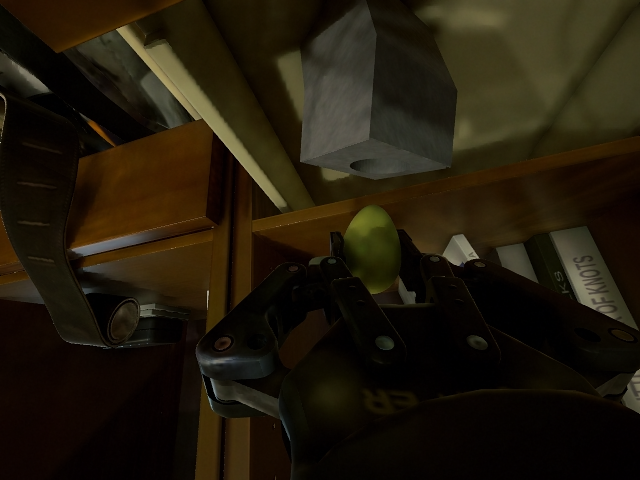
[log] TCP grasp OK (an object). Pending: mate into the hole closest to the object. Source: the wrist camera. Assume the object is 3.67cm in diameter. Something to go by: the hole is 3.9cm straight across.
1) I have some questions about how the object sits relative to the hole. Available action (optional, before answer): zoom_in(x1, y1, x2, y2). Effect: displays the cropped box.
zoom_in(250, 120, 500, 370)
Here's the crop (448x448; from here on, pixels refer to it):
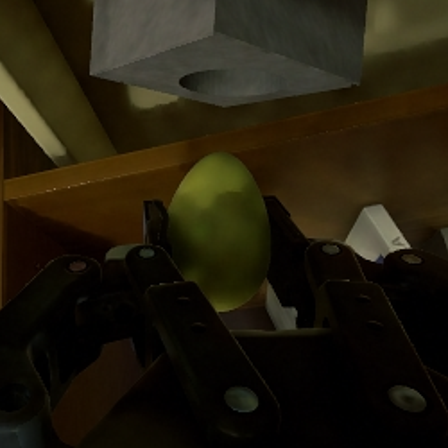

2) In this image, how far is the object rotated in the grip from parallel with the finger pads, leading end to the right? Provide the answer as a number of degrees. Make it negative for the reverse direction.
4

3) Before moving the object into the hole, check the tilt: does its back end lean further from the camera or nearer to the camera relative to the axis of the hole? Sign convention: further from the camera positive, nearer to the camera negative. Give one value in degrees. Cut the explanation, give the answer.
0

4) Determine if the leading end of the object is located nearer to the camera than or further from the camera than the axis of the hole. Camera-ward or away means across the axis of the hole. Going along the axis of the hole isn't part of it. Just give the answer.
nearer

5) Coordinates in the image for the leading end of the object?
(221, 152)

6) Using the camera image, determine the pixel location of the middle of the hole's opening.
(232, 84)

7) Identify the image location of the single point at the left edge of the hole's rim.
(178, 83)

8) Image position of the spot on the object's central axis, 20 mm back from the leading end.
(217, 211)

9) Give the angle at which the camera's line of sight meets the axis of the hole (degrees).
76

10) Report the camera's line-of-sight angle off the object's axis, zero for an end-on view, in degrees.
84

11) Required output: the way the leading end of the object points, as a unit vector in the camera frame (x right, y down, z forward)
[0.06, -1.00, -0.04]

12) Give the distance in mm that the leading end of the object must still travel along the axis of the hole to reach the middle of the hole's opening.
26.4 mm

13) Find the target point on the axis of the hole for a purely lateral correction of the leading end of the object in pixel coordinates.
(226, 156)

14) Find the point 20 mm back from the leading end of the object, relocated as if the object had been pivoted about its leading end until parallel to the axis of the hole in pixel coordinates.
(216, 211)

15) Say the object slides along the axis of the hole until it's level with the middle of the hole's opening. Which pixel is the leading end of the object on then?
(226, 73)
